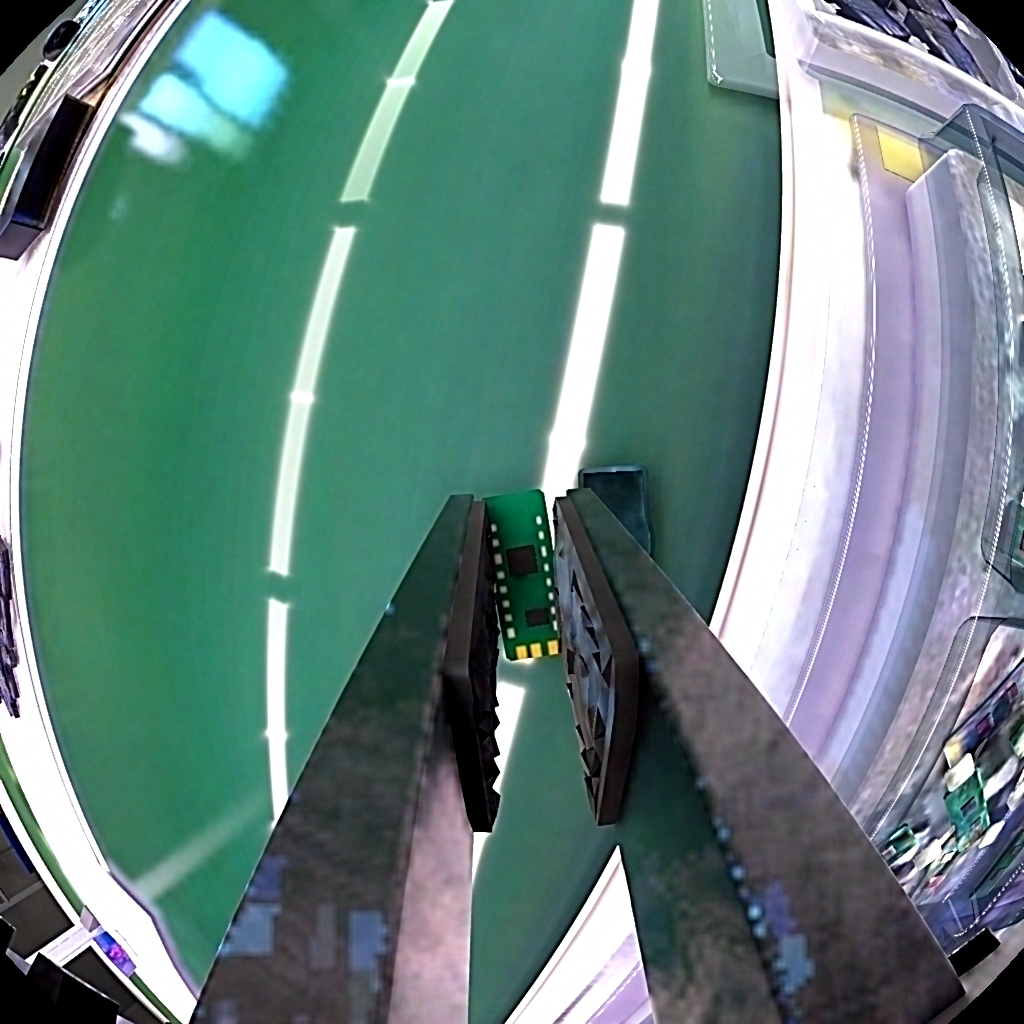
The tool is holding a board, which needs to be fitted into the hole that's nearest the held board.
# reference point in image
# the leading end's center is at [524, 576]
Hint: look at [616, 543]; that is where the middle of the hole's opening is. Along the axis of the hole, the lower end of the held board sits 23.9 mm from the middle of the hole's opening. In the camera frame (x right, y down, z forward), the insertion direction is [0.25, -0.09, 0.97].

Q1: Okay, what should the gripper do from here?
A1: Tilt the board's back end 14.4 degrees left and 3.2 degrees down in the image, pivoting on its leading end. Move the board 14.8 mm right and 2.4 mm up in the image. Then slide it straight in.
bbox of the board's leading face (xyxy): [478, 488, 568, 659]
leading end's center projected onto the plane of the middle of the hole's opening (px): [548, 552]
